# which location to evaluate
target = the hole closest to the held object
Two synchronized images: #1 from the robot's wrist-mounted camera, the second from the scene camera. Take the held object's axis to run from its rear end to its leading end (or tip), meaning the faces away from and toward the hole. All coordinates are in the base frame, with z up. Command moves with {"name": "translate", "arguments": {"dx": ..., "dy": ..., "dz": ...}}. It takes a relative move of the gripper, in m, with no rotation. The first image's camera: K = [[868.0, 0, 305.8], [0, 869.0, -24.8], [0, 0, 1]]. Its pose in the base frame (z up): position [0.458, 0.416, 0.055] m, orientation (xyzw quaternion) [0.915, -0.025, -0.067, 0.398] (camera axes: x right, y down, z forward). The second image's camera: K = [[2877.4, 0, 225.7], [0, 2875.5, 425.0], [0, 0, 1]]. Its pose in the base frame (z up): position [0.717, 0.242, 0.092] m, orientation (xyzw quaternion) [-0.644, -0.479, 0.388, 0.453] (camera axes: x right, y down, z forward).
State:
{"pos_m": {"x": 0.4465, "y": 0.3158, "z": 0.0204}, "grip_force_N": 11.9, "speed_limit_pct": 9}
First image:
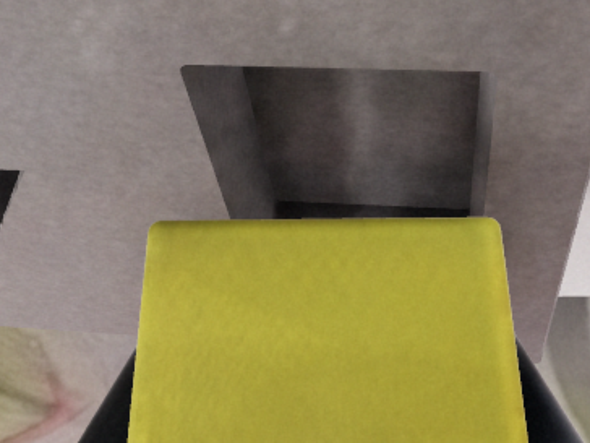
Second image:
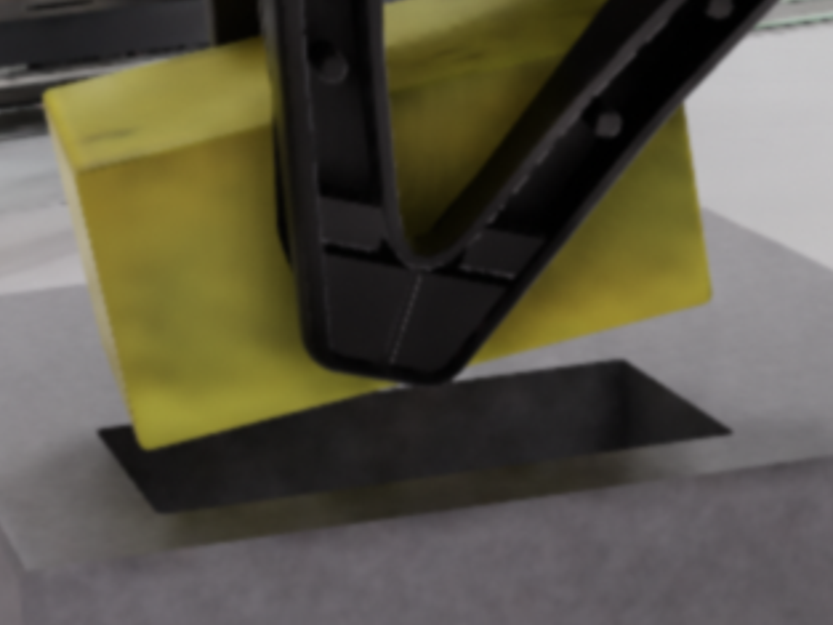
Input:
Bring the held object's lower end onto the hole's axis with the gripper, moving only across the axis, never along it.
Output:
{"name": "translate", "arguments": {"dx": 0.0024, "dy": -0.0003, "dz": 0.0000}}
